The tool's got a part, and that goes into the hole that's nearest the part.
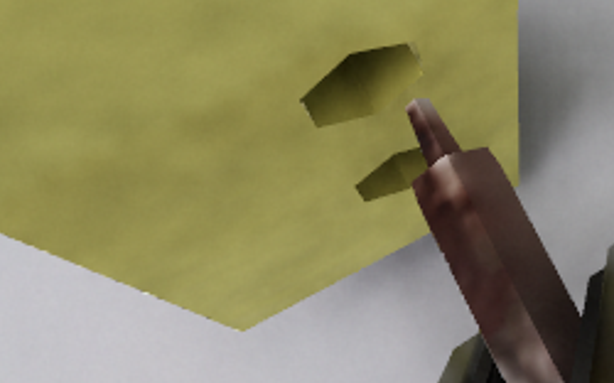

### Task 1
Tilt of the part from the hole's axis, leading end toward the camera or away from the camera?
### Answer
away
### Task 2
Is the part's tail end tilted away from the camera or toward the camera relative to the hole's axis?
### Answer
toward
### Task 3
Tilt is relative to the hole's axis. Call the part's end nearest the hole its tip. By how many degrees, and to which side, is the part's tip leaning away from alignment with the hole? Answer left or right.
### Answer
2.4 degrees, right
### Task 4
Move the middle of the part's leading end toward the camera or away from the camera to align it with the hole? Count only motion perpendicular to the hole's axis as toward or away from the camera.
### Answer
toward
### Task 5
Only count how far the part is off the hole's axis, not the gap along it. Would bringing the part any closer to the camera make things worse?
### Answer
No
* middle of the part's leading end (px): (417, 105)
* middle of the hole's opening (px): (364, 86)
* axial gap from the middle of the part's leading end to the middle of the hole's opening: 1.9 mm
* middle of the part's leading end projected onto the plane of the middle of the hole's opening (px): (406, 87)
